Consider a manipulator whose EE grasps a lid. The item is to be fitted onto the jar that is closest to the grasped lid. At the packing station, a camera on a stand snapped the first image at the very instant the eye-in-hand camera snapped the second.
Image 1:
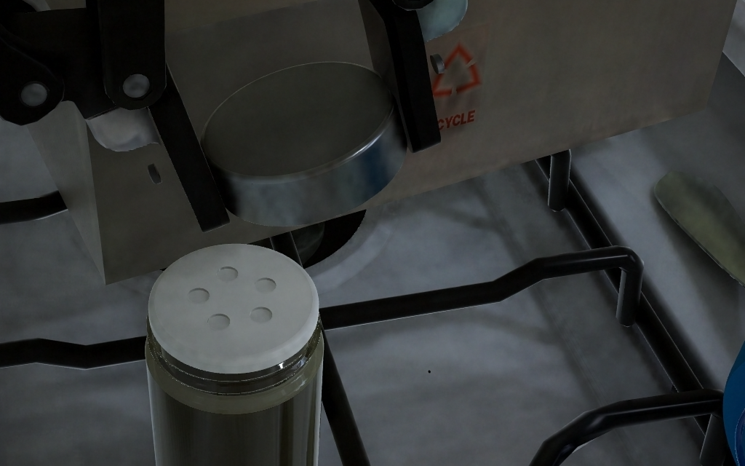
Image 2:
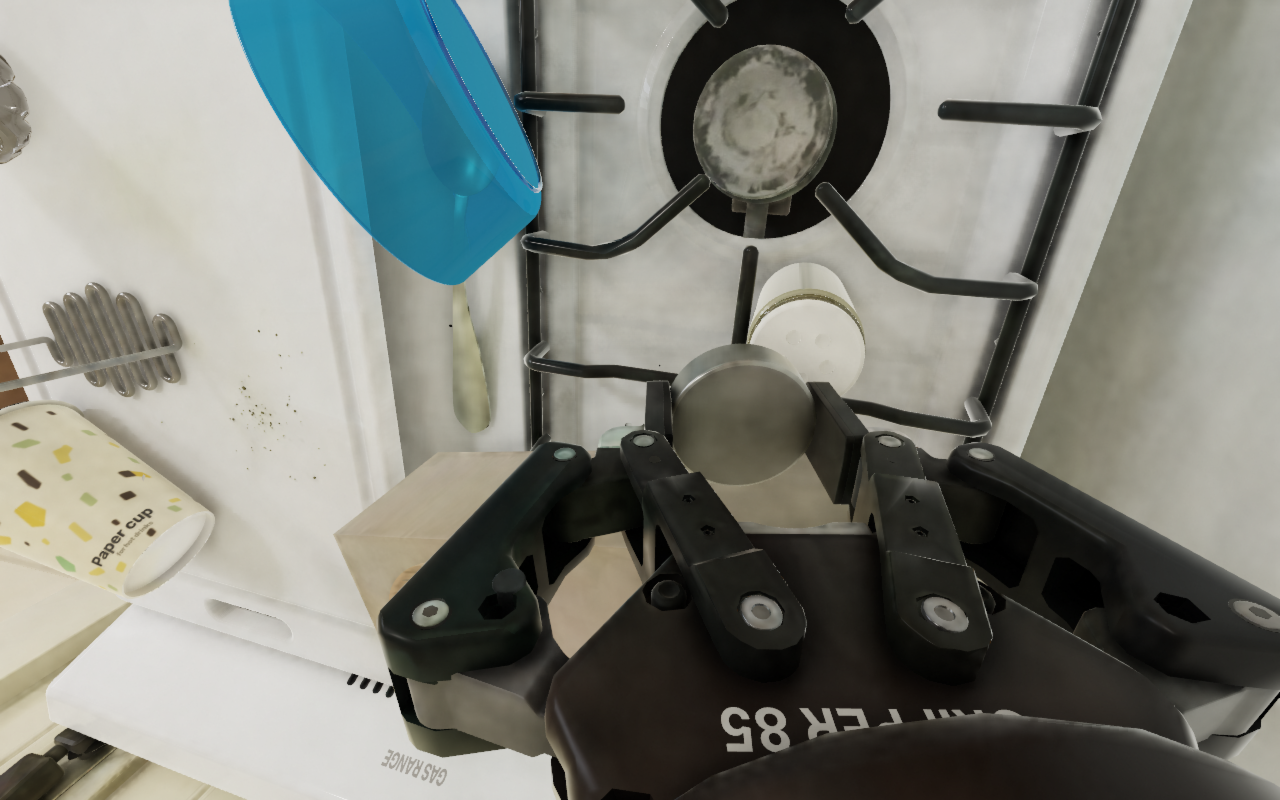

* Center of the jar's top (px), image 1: [234, 297]
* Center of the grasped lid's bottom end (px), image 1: [311, 163]
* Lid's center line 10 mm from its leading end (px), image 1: [300, 127]
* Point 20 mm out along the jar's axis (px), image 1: [232, 233]
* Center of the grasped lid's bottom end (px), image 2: [735, 407]
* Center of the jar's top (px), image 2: [804, 357]
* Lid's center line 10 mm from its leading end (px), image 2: [740, 423]
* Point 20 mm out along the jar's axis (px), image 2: [806, 376]
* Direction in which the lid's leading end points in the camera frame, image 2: [0.01, -0.49, 0.87]
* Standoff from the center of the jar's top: 28.0 mm
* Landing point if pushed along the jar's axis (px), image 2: [742, 378]
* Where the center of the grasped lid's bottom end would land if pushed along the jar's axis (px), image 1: [308, 254]
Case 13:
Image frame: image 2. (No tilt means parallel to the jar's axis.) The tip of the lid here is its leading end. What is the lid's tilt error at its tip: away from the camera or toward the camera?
The tip is off by 7° toward the camera.
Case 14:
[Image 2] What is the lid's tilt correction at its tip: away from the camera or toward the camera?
The tip needs 7° away from the camera.
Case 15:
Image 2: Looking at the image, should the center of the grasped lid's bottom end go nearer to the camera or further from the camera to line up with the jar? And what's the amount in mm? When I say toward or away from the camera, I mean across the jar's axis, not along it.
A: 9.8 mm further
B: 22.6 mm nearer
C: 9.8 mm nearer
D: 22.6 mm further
C
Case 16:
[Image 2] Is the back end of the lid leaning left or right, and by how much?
Right, 15°
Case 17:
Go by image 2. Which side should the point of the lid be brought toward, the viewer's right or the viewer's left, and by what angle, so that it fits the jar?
The viewer's right, 15°
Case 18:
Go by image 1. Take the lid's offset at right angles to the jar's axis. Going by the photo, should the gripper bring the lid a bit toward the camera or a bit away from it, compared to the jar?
A bit toward the camera, 15.1 mm.
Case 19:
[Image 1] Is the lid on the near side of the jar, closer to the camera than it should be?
No
